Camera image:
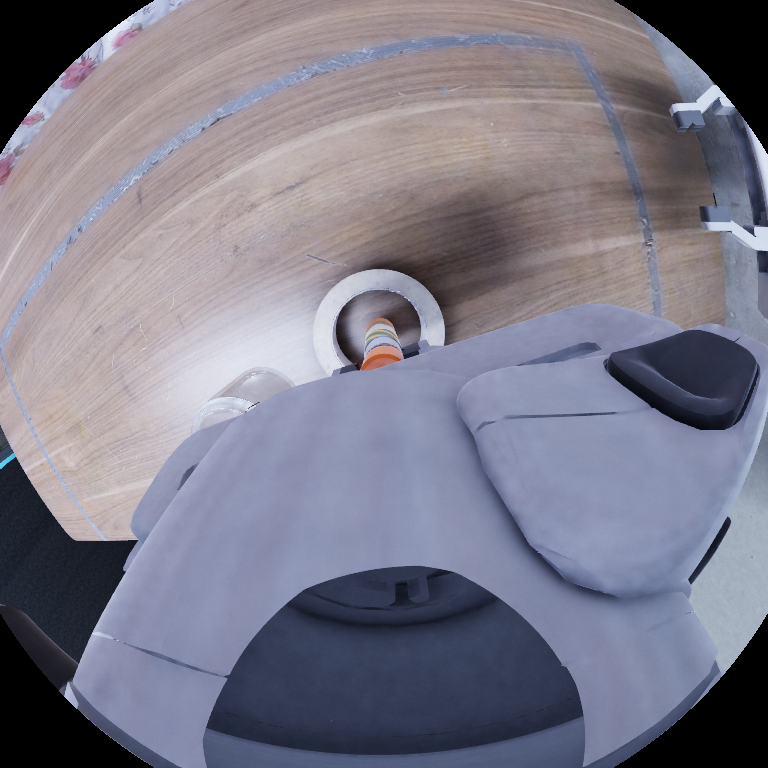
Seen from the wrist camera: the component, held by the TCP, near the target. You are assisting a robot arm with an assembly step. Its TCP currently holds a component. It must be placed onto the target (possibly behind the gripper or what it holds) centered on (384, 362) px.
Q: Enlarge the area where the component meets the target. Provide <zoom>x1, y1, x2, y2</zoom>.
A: <zoom>340, 320, 440, 420</zoom>
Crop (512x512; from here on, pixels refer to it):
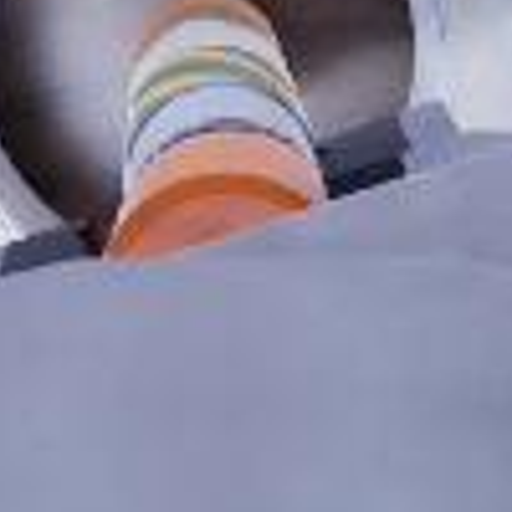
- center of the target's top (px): (227, 216)
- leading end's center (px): (231, 243)
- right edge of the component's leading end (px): (345, 229)
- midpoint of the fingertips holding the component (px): (226, 235)
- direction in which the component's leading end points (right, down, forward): [0.03, -0.30, 0.95]
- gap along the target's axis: 10.4 mm
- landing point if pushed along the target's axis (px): (227, 217)
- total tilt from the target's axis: 5°
